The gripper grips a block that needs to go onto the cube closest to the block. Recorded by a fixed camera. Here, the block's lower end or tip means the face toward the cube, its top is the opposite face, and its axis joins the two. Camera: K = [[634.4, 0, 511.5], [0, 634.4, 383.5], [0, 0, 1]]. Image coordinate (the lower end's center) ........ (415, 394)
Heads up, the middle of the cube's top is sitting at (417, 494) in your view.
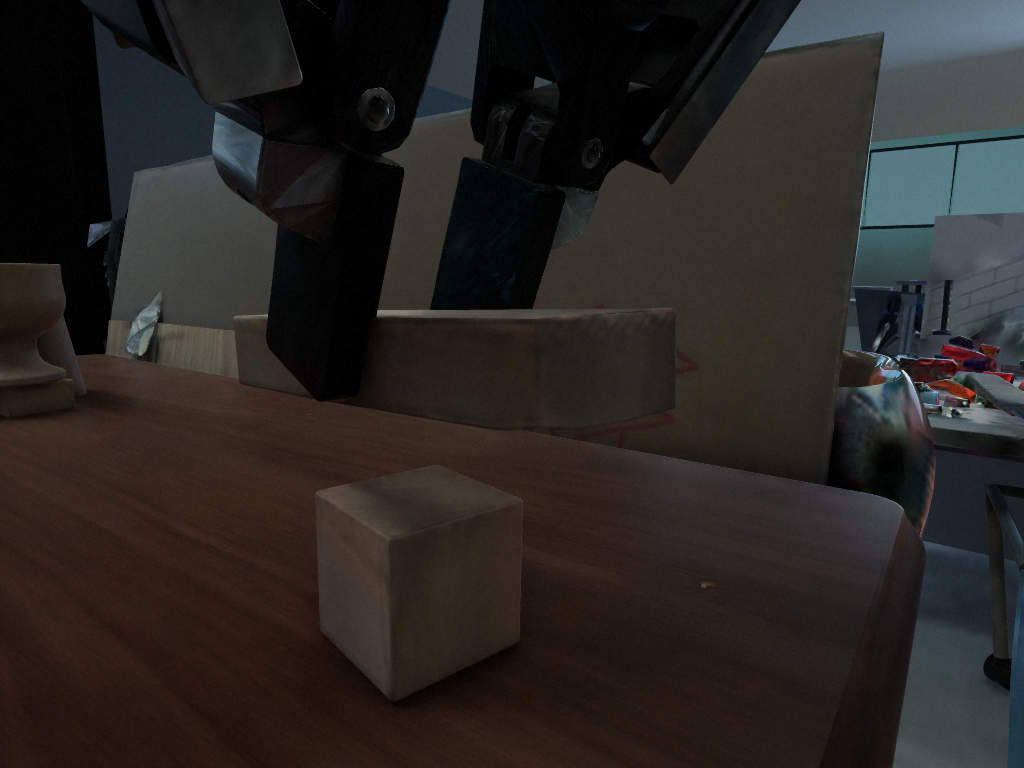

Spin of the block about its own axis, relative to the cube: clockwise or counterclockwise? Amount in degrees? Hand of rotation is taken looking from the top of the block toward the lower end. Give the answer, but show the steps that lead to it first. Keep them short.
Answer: Across its lower end, its midline runs from (342, 406) to (477, 384)
Matched to the cube, that would run from (340, 405) to (480, 384)
So it's rolled about 3° counterclockwise
Final answer: Counterclockwise, 3 deg
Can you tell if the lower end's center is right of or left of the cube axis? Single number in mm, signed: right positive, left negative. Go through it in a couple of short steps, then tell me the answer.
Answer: Lower end at (415, 394), cube at (417, 494)
Gap along the axis ≈ 19.1 mm
Pushed straight on, it lands at (417, 495)
Its miss has a component of 0.4 px left
Scale that way ≈ 5.43 px/mm
Offset = 0.4 / 5.43 = 0.1 mm
Final answer: -0.1
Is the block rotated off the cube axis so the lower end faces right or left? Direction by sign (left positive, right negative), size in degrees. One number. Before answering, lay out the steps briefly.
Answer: Lower end at (415, 394)
10 mm back along its center line: (412, 339)
If it were straight, that would be at (415, 339)
The difference has a component of 2.3 px left
At about 5.67 px/mm, that's 2.3 / 5.67 = 0.4 mm
Its top leans asin(0.4 / 10) = 2° that way, so its lower end points right
Final answer: -2
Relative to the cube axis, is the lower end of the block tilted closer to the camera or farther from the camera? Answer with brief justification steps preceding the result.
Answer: Lower end at (415, 394)
10 mm back along its center line: (412, 339)
If it were straight, that would be at (415, 339)
The difference has a component of 0.2 px farther from the camera
At about 0.56 px/mm, that's 0.2 / 0.56 = 0.4 mm
Its top leans asin(0.4 / 10) = 2° that way, so its lower end points closer to the camera
Final answer: Closer
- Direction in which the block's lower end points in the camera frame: [0.03, 0.99, 0.14]
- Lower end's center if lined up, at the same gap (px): (416, 393)
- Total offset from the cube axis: 0.7 mm
